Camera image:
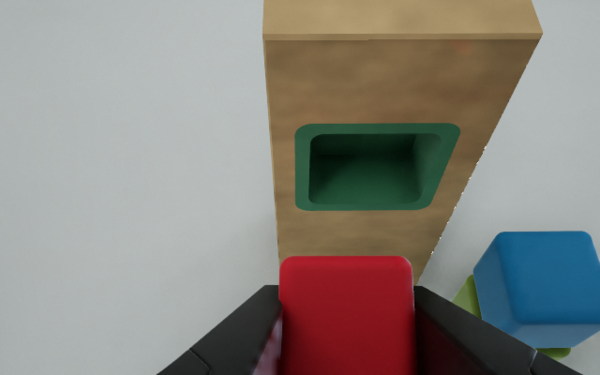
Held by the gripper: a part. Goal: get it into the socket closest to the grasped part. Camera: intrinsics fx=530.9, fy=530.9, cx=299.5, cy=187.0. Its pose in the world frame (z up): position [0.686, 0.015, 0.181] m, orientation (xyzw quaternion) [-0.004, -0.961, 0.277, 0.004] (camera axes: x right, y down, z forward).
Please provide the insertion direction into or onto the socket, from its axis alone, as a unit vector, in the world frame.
[0.00, -1.00, 0.00]
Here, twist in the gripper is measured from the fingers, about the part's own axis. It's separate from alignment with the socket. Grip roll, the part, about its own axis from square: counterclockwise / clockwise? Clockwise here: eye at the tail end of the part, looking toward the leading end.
Counterclockwise
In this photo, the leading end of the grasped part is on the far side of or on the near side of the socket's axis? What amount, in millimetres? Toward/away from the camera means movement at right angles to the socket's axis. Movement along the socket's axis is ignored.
Near side, 4.0 mm
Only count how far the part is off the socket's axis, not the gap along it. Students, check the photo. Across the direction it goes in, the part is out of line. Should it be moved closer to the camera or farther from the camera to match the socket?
Farther
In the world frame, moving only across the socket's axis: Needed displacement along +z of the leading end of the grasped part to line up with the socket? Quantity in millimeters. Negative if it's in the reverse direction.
-3.0
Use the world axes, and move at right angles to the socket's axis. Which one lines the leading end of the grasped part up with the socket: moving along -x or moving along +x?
-x
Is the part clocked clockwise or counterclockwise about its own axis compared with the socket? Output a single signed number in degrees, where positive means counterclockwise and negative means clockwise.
2
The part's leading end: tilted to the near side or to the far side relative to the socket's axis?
Near side
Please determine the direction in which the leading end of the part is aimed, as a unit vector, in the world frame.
[-0.01, -0.96, 0.29]
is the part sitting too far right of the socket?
no
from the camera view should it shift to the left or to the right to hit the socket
to the right
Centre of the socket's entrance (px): (369, 172)
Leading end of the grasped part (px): (342, 262)
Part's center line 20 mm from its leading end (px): (344, 363)
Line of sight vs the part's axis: 83 degrees
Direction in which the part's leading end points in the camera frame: [0.00, -0.96, 0.26]
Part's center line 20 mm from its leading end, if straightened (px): (348, 360)
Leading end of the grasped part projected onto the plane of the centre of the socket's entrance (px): (337, 165)
